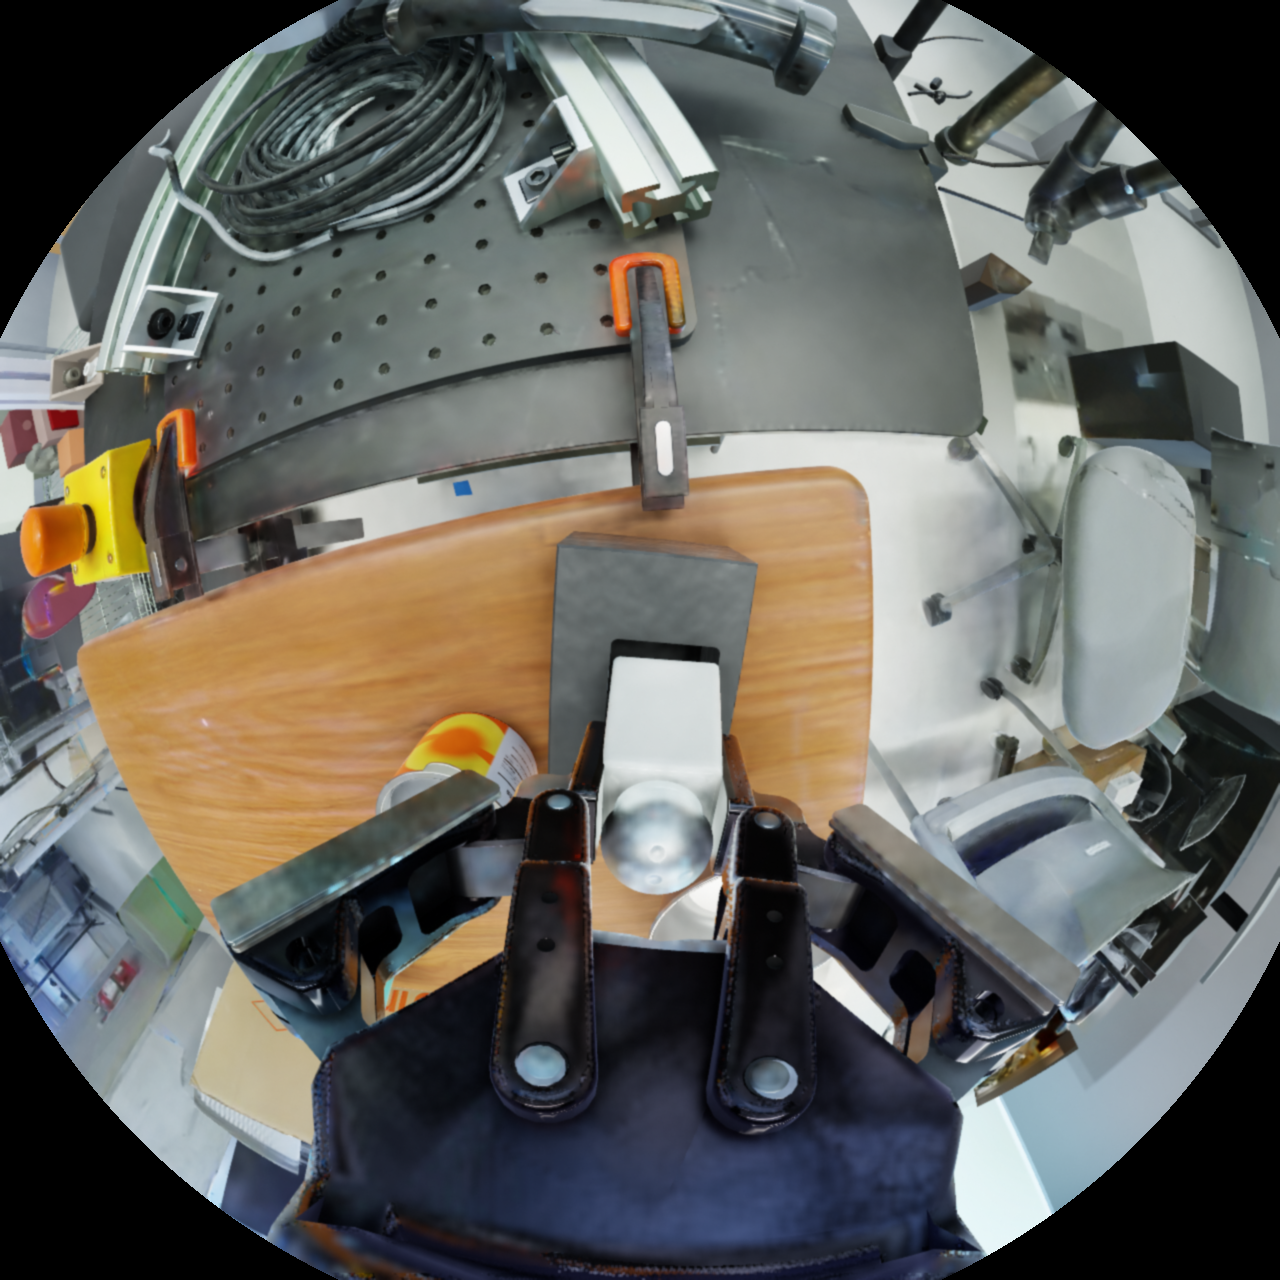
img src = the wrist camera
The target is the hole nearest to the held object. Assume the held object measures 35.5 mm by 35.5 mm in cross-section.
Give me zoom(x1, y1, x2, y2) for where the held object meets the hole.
zoom(510, 590, 910, 990)
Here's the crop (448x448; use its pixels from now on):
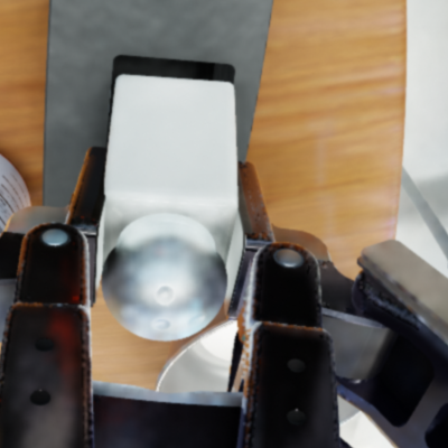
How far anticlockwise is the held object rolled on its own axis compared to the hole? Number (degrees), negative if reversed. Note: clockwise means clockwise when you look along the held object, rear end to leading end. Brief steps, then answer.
Across its leading end, its midline runs from [114, 124] to [227, 132]
Matched to the hole, that would run from [114, 122] to [227, 134]
So it's rolled about 3° anticlockwise
Final answer: 3
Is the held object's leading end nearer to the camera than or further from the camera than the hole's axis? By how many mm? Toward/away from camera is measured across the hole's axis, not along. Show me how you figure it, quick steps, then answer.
Leading end at [171, 128], hole at [168, 116]
Gap along the axis ≈ 3.8 mm
Pushed straight in, it lands at [170, 123]
Its miss has a component of 7.6 px further from the camera
Scale that way ≈ 2.87 px/mm
Offset = 7.6 / 2.87 = 2.6 mm
Final answer: Further, 2.6 mm
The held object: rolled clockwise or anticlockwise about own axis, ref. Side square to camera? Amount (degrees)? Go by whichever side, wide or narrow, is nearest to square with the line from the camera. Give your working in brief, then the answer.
Across its leading end, its midline runs from [114, 124] to [227, 132]
Square to the camera, that would run from [114, 126] to [228, 130]
So it's rolled about 2° clockwise
Final answer: Clockwise, 2 deg
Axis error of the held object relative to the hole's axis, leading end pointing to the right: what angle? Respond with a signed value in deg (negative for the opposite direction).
6
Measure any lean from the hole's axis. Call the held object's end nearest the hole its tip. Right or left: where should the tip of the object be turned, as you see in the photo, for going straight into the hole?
left
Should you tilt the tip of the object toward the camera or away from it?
away
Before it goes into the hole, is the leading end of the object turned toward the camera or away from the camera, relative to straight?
toward
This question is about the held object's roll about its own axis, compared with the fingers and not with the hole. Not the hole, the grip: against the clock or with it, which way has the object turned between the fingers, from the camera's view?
against
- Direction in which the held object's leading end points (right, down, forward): [0.06, -0.36, 0.93]
